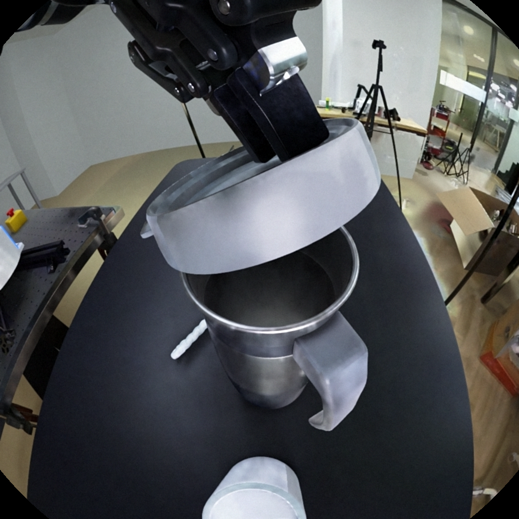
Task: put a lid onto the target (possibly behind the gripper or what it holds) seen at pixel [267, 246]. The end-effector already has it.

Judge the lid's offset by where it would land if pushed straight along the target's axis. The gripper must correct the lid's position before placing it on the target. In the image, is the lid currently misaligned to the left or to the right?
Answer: To the left
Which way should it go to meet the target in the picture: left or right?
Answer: Right
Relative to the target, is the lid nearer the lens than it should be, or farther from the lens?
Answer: Farther
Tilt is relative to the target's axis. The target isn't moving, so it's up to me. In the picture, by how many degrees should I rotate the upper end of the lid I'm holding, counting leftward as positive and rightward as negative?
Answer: -20°
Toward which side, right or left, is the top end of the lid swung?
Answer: left
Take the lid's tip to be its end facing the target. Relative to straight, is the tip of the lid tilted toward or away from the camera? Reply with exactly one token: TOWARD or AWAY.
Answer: TOWARD
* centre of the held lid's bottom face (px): x=264, y=197
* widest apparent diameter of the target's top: 182 px
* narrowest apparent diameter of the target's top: 136 px
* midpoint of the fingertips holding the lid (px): x=289, y=151
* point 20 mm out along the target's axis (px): x=266, y=209
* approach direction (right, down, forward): [0.05, 0.67, 0.74]
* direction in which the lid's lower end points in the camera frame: [0.39, 0.75, 0.53]
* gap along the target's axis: 21 mm
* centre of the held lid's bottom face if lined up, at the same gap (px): x=266, y=208
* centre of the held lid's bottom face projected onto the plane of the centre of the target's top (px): x=265, y=234
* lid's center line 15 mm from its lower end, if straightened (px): x=262, y=165
